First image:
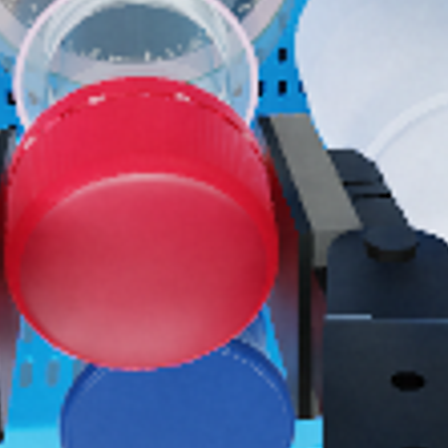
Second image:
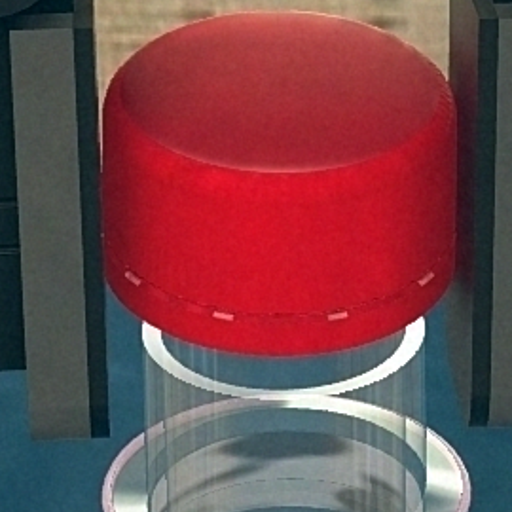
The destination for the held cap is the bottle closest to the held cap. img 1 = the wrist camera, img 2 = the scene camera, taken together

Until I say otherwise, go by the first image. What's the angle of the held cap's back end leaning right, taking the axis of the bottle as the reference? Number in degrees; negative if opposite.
1
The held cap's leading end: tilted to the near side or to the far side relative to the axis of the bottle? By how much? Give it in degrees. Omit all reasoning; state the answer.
Near side, 5 degrees
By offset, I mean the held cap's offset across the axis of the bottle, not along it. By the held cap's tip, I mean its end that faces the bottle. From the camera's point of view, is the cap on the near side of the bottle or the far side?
The far side.
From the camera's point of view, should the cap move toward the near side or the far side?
Toward the near side.
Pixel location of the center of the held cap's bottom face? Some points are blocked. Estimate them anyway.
(138,186)
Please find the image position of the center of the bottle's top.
(140,146)
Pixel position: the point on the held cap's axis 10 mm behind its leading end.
(142,237)
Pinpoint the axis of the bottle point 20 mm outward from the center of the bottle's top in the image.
(143,232)
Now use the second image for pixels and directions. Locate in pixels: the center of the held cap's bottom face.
(277,256)
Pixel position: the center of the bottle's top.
(283,327)
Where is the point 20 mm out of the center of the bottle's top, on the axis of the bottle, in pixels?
(279,122)
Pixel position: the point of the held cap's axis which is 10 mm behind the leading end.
(279,157)
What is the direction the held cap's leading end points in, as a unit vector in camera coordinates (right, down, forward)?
[-0.01, 0.86, 0.51]
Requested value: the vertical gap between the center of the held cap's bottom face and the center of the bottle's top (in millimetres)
7.7 mm
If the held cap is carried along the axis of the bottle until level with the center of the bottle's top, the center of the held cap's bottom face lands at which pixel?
(279,334)
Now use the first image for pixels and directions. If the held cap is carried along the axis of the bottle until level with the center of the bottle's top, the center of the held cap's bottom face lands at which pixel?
(137,155)
